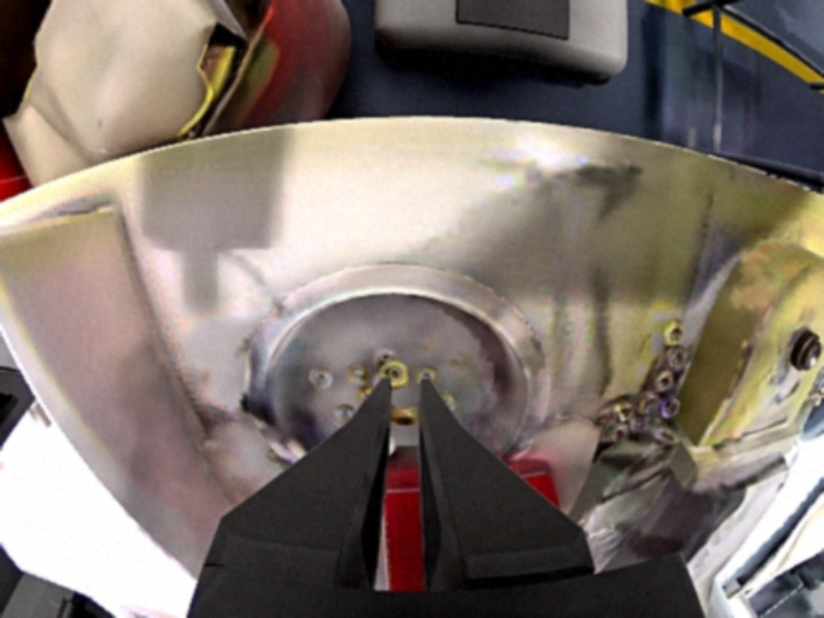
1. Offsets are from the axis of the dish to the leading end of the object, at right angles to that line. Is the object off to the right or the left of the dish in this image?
The right

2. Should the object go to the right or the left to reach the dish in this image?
The left

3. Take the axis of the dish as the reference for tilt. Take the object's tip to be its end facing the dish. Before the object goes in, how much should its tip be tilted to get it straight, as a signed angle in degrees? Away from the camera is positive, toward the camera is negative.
+29°

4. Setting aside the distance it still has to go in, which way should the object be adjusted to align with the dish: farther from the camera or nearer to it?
Farther

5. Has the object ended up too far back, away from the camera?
No

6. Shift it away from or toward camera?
Away
